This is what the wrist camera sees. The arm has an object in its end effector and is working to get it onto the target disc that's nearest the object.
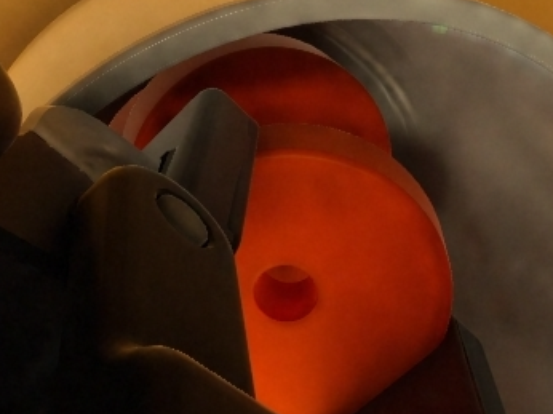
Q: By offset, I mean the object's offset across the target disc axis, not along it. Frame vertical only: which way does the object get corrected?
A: Toward the top
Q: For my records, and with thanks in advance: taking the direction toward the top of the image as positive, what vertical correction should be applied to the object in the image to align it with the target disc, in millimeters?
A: +5.6 mm
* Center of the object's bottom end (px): (296, 261)
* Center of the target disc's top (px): (265, 182)
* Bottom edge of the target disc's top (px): (267, 304)
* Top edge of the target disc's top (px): (263, 46)
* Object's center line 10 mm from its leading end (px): (294, 300)
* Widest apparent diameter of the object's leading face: 296 px
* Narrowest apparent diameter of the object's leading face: 263 px
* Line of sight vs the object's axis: 26.9 degrees
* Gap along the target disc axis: 13.1 mm
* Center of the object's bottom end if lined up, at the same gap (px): (293, 220)
